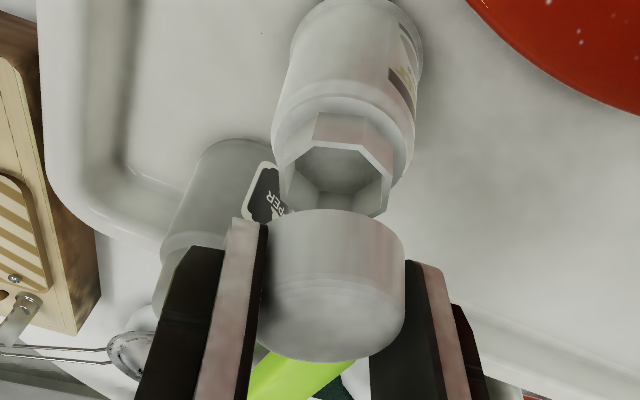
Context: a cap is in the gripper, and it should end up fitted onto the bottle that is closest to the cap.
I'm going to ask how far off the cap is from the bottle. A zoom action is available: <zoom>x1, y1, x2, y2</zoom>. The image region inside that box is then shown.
<zoom>200, 60, 480, 340</zoom>
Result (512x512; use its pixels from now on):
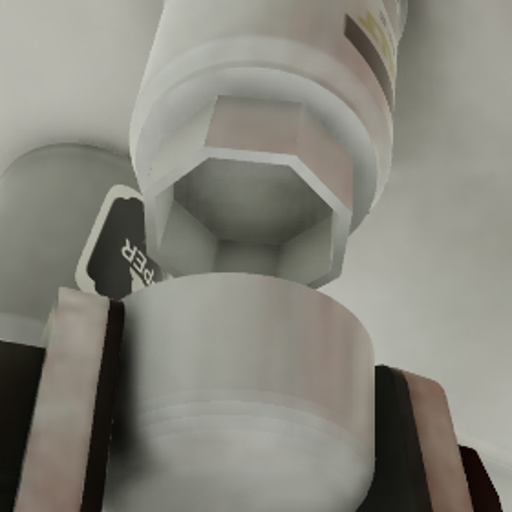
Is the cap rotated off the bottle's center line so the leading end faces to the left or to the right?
Left
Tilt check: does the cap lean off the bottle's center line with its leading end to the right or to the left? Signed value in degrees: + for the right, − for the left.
-8
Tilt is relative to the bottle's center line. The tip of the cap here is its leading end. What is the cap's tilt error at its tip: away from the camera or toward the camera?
The tip is off by 4° toward the camera.
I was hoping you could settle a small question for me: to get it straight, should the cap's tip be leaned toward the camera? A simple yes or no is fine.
No
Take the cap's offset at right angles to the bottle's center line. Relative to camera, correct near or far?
Near
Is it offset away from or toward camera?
Away
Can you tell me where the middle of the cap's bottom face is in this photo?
(228, 369)
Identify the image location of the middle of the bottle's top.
(244, 235)
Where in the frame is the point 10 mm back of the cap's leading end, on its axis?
(227, 451)
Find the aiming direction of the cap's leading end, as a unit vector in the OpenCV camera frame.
[0.01, -0.73, 0.69]
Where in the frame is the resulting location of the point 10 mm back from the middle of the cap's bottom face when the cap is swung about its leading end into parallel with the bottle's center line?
(215, 446)
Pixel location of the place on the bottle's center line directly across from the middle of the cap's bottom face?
(227, 331)
